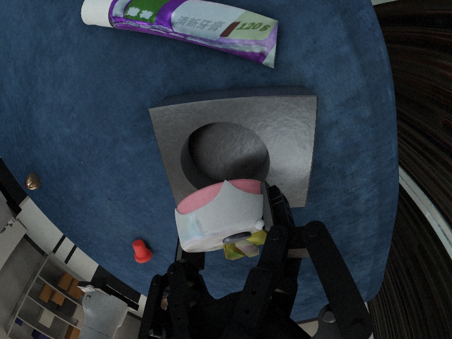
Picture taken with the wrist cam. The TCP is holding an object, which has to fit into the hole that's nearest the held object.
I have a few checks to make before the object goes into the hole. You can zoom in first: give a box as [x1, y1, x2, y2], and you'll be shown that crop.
[140, 60, 380, 300]
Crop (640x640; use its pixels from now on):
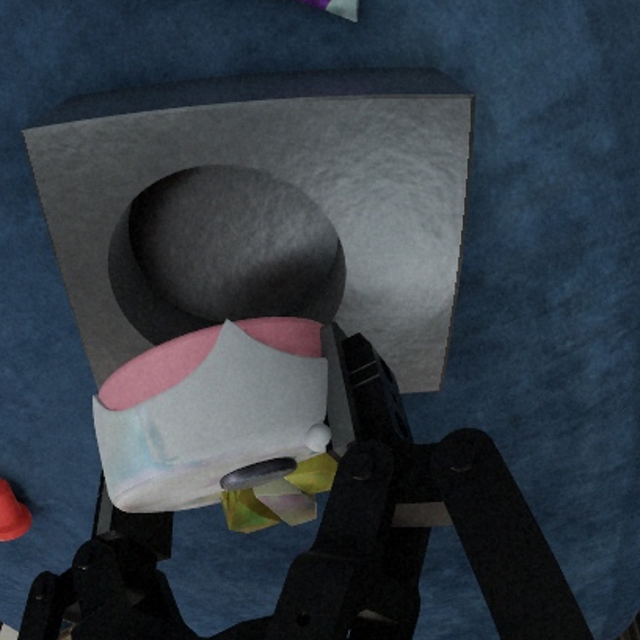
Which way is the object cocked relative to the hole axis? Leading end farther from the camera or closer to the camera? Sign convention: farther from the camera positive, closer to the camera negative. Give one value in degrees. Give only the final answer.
-25
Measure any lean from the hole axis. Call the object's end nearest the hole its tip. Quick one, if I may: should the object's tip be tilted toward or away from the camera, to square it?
Away
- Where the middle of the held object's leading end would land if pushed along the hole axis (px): (226, 320)
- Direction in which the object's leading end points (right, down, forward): [-0.27, -0.84, 0.47]
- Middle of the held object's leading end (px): (217, 375)
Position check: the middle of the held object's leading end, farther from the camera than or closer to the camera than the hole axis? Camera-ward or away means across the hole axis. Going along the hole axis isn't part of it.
Farther
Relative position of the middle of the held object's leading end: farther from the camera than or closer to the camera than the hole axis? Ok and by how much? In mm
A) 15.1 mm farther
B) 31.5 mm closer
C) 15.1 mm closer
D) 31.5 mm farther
A
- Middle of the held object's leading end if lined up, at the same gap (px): (215, 331)
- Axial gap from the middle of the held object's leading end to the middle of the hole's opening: 25.6 mm
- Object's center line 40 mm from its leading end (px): (259, 516)
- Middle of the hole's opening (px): (224, 279)
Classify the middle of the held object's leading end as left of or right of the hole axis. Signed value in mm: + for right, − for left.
2.4
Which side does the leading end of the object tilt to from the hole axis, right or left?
Left
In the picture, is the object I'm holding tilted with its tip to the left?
Yes
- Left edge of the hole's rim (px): (107, 260)
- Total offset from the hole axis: 15.3 mm
